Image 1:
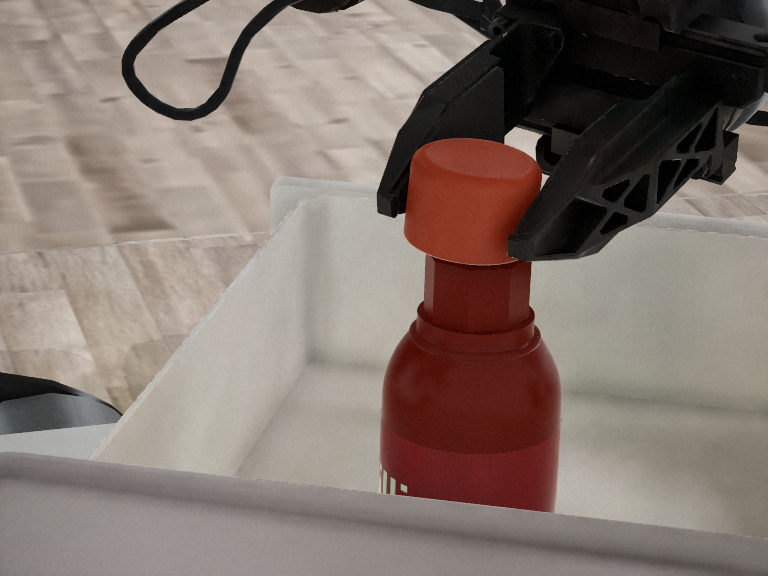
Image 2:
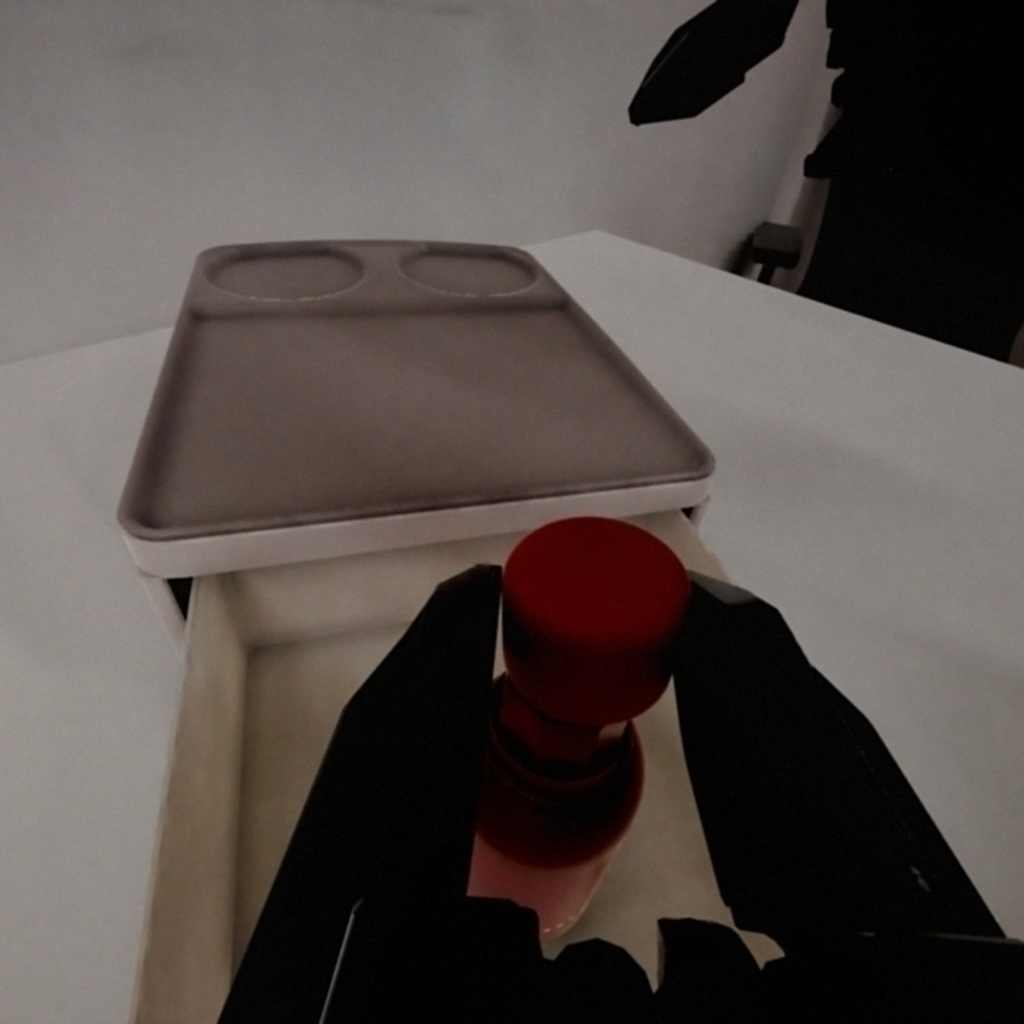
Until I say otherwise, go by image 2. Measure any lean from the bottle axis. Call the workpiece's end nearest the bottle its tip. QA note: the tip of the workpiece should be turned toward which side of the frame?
Left
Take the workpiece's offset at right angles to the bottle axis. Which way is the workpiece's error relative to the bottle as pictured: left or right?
Right
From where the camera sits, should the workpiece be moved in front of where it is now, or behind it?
in front
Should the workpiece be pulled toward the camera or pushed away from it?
pulled
